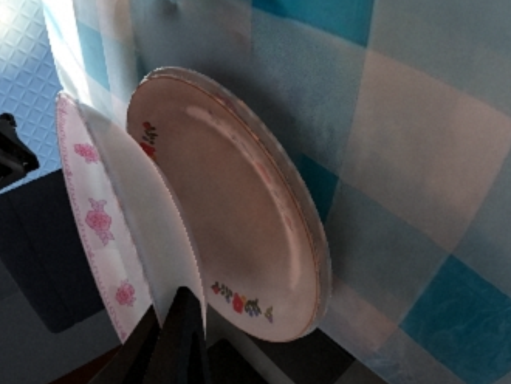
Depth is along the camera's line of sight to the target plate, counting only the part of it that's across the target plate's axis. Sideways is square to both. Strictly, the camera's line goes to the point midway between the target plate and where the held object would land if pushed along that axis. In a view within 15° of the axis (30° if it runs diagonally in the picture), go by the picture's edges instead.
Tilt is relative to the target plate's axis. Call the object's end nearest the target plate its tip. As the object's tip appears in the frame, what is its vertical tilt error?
Tip tilted down
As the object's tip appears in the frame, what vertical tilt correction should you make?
Tip tilted up
